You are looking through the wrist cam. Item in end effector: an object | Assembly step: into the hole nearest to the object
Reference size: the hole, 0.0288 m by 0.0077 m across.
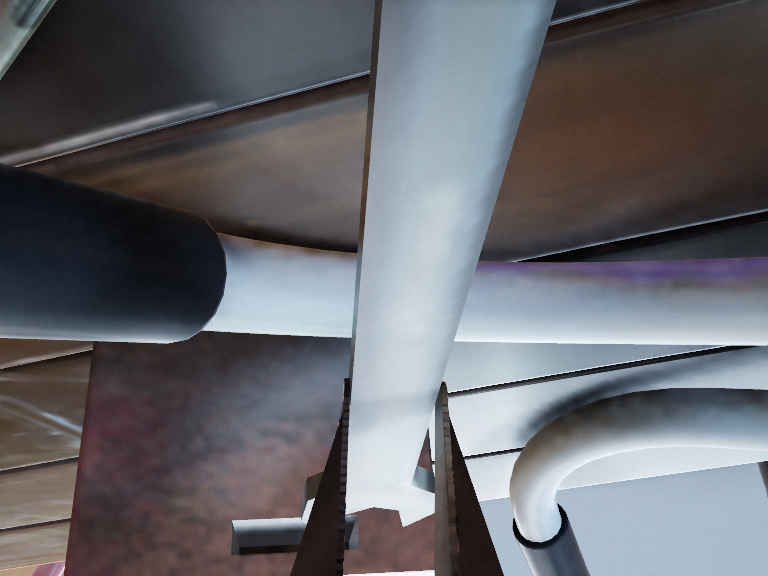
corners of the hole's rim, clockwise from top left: (232, 520), (357, 515), (358, 549), (231, 555)
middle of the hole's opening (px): (295, 534)
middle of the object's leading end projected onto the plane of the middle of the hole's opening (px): (354, 553)
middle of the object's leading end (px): (367, 519)
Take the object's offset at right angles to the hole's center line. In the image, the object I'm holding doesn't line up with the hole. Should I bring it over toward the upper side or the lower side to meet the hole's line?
upper
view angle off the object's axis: 17°
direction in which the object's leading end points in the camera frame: [-0.08, 0.54, 0.83]
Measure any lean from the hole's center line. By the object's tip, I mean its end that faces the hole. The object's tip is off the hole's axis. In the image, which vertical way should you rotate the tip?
Up
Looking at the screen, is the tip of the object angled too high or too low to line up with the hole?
Too low
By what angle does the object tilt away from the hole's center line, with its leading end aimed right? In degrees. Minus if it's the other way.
1
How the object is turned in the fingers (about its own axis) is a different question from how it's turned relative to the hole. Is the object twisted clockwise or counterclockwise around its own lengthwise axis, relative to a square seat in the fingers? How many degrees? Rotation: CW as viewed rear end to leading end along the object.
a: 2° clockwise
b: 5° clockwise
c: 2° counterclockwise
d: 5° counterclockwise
d
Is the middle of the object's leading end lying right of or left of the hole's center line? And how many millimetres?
14 mm right
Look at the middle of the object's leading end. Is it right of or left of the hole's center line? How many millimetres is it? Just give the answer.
14 mm right
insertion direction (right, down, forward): [-0.10, 0.50, 0.86]
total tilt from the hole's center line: 3°
